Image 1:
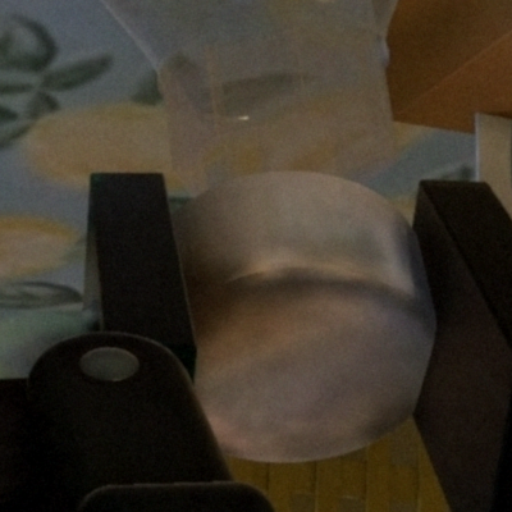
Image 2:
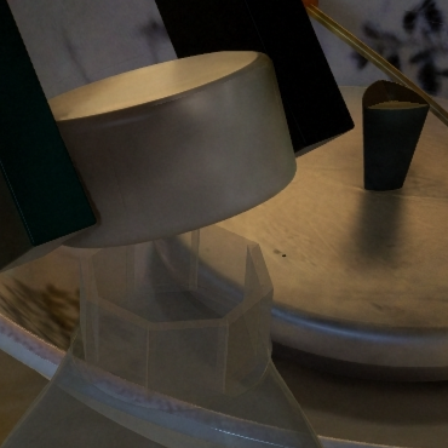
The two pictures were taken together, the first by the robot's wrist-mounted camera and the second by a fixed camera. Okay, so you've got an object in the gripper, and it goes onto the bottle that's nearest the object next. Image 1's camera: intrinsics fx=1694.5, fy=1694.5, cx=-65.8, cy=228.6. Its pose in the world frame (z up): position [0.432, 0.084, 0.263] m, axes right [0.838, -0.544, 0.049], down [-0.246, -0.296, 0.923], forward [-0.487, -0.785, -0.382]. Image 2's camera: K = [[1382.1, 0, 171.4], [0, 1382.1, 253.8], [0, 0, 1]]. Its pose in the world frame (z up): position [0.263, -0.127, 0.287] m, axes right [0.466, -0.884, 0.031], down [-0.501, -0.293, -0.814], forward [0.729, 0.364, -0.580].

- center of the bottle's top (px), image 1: (285, 165)
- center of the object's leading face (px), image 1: (278, 270)
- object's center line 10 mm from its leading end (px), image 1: (289, 342)
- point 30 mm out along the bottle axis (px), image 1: (325, 450)
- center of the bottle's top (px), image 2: (174, 270)
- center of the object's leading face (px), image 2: (173, 206)
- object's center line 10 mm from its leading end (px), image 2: (149, 119)
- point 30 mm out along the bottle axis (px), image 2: (183, 36)
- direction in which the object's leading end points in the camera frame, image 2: [0.26, 0.93, 0.26]
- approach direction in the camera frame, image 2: [-0.03, 0.81, 0.58]
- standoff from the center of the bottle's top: 11 mm
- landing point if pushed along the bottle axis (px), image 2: (170, 284)
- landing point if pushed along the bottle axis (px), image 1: (265, 174)
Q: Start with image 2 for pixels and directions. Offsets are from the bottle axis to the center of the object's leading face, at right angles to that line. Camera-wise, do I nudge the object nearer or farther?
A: farther
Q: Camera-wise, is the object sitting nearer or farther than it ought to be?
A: nearer
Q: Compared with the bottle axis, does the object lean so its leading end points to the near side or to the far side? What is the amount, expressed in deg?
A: near side, 19°
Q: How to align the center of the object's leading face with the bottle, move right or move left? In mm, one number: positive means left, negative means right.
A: 0
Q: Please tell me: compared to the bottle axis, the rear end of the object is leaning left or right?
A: left
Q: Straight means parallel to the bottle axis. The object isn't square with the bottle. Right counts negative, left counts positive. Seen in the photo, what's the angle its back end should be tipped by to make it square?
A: -17°
